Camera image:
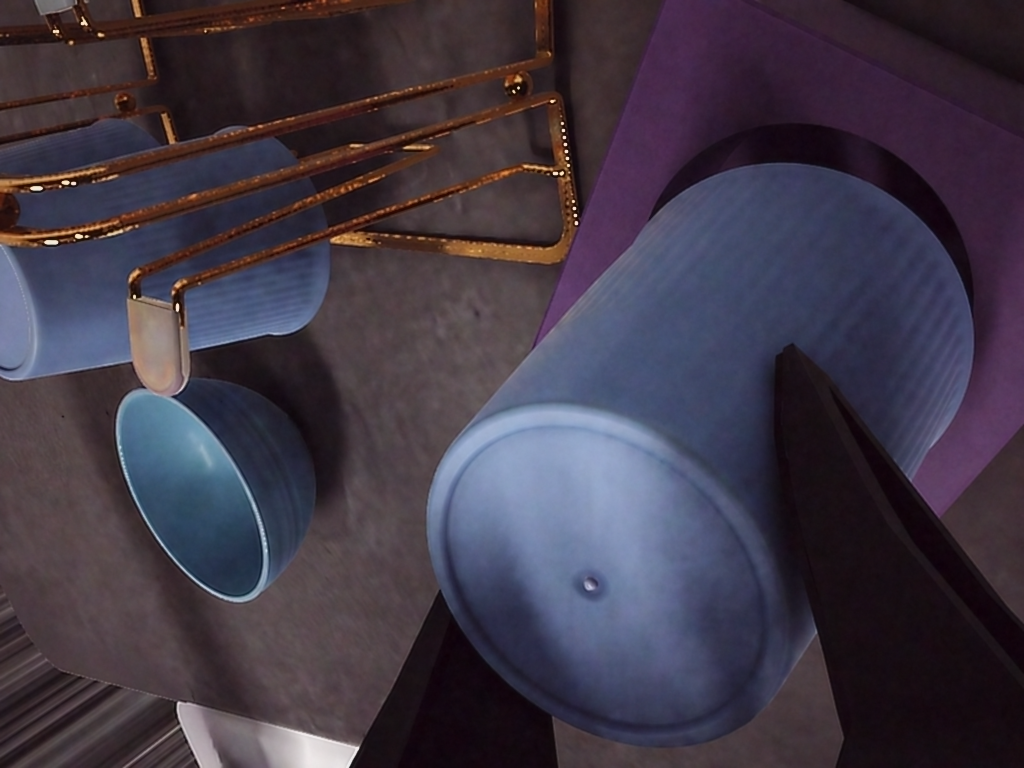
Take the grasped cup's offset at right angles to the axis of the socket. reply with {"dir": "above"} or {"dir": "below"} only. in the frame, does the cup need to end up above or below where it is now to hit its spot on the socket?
{"dir": "above"}
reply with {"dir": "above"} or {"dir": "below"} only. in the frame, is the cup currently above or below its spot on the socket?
{"dir": "below"}
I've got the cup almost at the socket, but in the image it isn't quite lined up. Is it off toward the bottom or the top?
bottom
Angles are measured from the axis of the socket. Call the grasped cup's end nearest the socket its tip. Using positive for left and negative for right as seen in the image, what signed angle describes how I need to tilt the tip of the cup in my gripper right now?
-7.2°
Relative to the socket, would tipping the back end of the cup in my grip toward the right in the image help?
No
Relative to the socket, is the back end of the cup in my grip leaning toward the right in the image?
Yes
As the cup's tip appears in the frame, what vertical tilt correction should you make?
Tip tilted up
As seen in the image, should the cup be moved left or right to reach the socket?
Left
